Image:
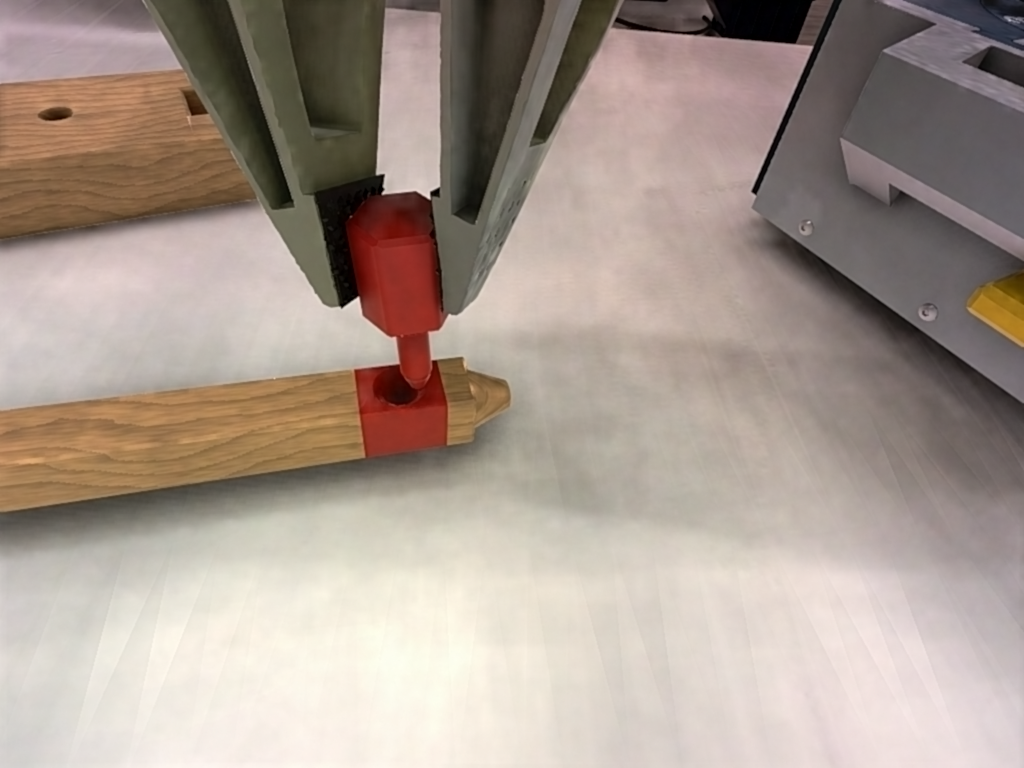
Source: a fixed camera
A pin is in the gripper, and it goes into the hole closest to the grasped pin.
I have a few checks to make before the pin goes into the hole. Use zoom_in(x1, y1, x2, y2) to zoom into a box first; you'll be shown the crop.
zoom_in(350, 280, 540, 470)
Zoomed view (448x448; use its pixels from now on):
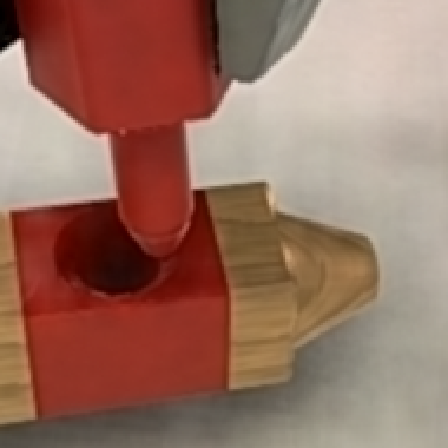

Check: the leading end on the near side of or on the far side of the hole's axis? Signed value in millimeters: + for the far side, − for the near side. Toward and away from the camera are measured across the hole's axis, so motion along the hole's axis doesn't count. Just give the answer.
-3.0

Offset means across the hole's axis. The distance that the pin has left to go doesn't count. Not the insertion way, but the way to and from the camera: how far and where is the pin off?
3.0 mm too close to the camera

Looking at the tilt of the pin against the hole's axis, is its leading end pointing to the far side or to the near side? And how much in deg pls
Near side, 1.0 deg

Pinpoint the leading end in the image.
(160, 246)

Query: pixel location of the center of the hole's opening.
(117, 249)

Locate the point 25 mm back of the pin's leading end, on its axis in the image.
(136, 44)

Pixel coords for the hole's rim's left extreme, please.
(58, 252)

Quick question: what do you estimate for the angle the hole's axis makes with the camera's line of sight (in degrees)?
42.9 deg

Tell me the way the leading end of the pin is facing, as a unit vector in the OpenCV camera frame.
[-0.03, 0.69, 0.72]

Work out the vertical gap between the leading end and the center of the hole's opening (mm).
3.3 mm

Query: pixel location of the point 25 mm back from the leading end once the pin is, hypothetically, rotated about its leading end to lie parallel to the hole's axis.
(154, 46)

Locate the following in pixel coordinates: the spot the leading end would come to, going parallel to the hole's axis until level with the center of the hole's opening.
(161, 269)

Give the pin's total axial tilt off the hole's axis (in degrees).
3.6 deg
